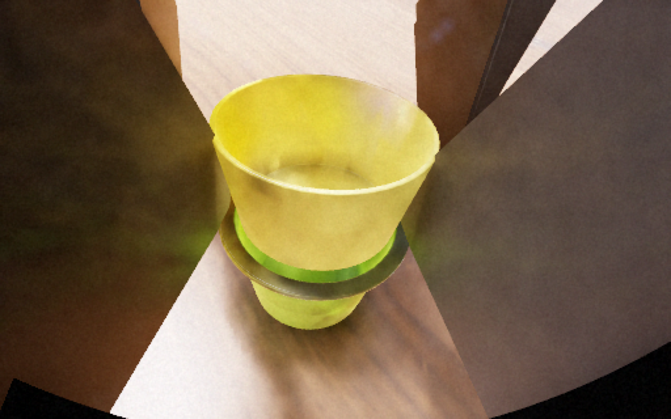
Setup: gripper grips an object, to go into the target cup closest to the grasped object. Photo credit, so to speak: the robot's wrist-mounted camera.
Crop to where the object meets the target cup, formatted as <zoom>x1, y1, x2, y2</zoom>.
<zoom>180, 110, 460, 390</zoom>
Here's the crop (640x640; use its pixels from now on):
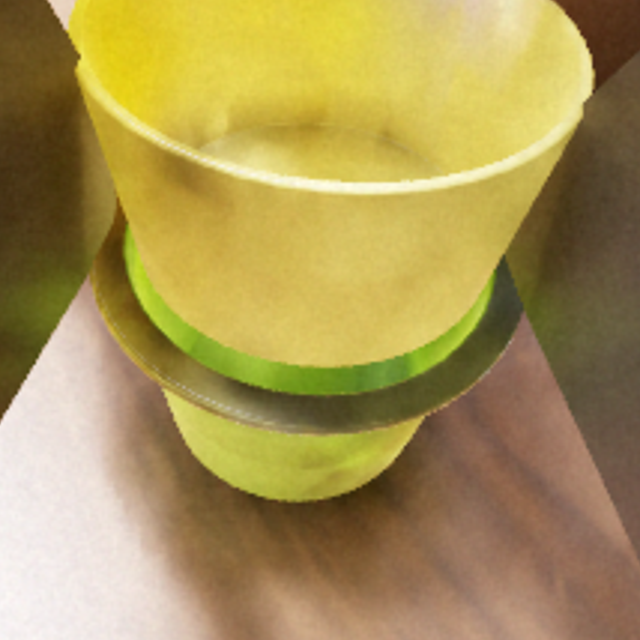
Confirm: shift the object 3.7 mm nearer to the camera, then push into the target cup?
No. That move goes the wrong way. Tilt the object's back end 4° nearer to the camera, pivoting on its bottom. Shift the object 3.7 mm further from the camera. Then guide it straight in.
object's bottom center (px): (317, 229)
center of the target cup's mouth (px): (314, 235)
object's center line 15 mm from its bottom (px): (326, 130)
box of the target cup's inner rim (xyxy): [125, 118, 494, 391]
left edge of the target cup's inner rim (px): (130, 213)
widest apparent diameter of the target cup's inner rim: 370 px
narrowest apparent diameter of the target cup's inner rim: 271 px
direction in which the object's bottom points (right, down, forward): [-0.10, 0.73, 0.67]
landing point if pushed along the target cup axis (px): (313, 256)
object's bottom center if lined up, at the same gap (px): (317, 208)
